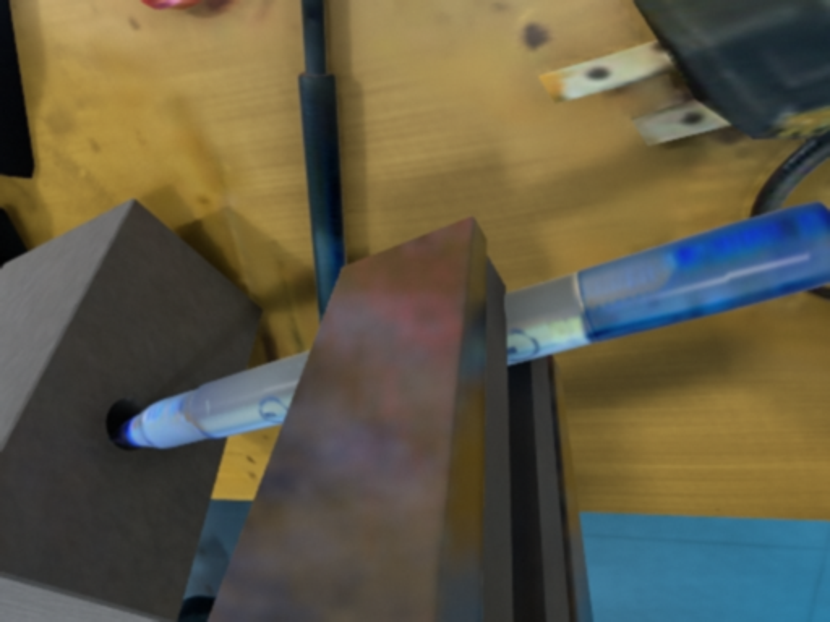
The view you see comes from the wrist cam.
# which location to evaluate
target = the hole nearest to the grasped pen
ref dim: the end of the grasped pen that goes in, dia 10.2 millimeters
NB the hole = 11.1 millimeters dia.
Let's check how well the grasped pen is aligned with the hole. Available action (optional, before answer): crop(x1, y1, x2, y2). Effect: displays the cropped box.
crop(10, 360, 260, 610)
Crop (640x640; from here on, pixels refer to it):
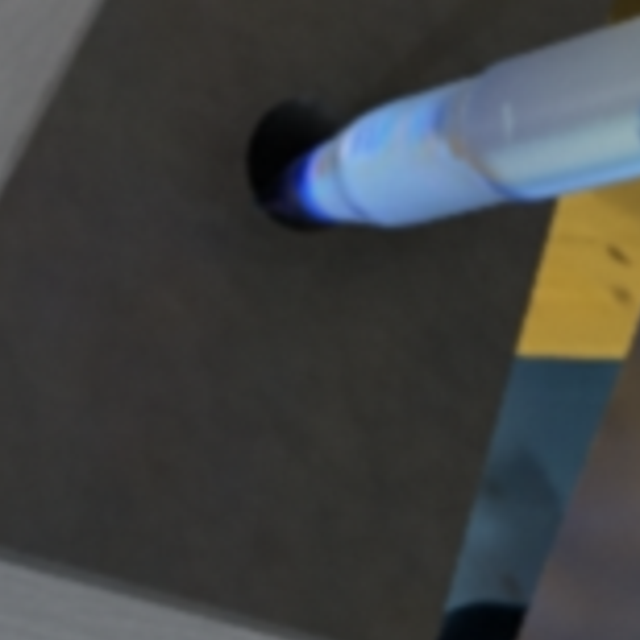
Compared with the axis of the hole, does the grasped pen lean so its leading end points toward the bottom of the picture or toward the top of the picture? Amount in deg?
0°
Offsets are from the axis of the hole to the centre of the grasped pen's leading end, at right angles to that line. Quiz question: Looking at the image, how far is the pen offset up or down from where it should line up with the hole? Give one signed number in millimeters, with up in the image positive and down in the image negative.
-2 mm
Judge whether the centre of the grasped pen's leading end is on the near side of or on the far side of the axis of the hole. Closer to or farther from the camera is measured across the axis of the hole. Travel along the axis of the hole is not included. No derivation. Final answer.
Near side
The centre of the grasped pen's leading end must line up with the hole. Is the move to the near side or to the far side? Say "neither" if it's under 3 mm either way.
Far side
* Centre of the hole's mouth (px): (309, 163)
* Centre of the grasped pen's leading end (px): (256, 203)
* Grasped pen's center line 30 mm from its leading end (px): (538, 125)
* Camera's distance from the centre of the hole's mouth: 13.8 cm
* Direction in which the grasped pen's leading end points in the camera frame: [-0.87, 0.27, 0.42]
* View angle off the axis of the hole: 39°
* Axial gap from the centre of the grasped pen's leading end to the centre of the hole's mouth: 0.001 m
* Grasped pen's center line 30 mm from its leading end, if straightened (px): (543, 126)
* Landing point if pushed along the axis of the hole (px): (251, 205)
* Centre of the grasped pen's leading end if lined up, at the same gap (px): (314, 162)
